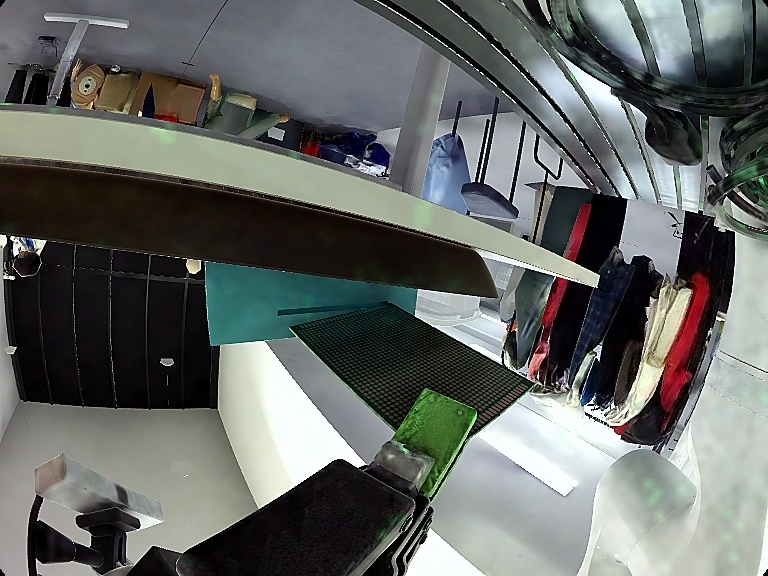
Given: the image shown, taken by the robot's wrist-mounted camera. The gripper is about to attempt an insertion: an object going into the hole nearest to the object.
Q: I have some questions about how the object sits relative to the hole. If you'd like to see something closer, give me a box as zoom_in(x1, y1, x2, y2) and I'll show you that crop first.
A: zoom_in(170, 130, 530, 490)
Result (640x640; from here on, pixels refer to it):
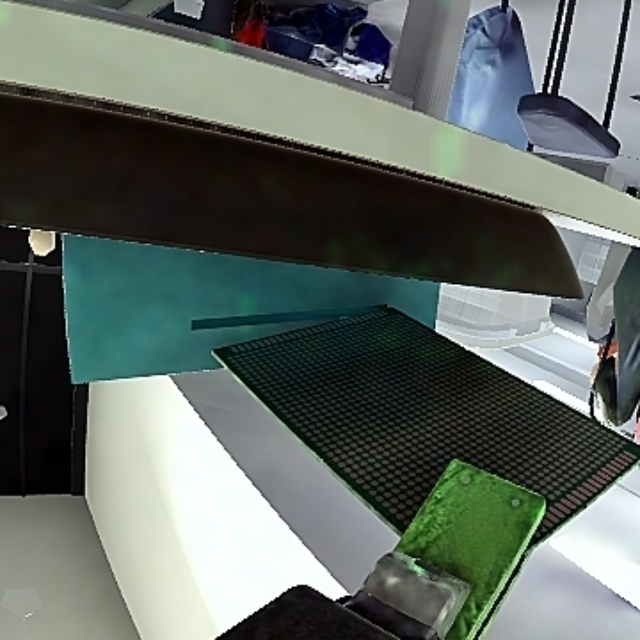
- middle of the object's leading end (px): [309, 328]
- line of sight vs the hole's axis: 30°
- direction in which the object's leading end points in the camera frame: [-0.63, -0.33, 0.70]

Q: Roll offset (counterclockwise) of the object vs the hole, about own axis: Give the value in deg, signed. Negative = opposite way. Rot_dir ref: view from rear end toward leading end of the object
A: +4

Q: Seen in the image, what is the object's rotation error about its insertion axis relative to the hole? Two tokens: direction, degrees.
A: anticlockwise 4

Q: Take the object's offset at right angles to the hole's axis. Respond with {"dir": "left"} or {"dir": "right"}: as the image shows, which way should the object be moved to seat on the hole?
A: {"dir": "left"}

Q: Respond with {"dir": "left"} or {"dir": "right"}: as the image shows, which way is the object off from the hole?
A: {"dir": "right"}
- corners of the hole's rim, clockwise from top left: [191, 320], [387, 304], [386, 313], [191, 330]

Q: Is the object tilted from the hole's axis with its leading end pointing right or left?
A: left

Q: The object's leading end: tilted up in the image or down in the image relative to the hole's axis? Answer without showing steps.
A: up

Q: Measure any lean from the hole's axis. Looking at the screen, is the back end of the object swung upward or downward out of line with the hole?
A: downward
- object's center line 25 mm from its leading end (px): [349, 356]

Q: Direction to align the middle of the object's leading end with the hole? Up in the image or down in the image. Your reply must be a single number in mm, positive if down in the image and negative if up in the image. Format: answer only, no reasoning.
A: -2

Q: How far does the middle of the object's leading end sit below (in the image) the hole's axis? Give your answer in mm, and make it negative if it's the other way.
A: +2
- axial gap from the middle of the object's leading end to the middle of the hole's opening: 9 mm
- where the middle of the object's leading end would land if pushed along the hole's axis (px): [300, 320]
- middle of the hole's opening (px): [296, 316]
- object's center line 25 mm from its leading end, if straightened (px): [340, 351]
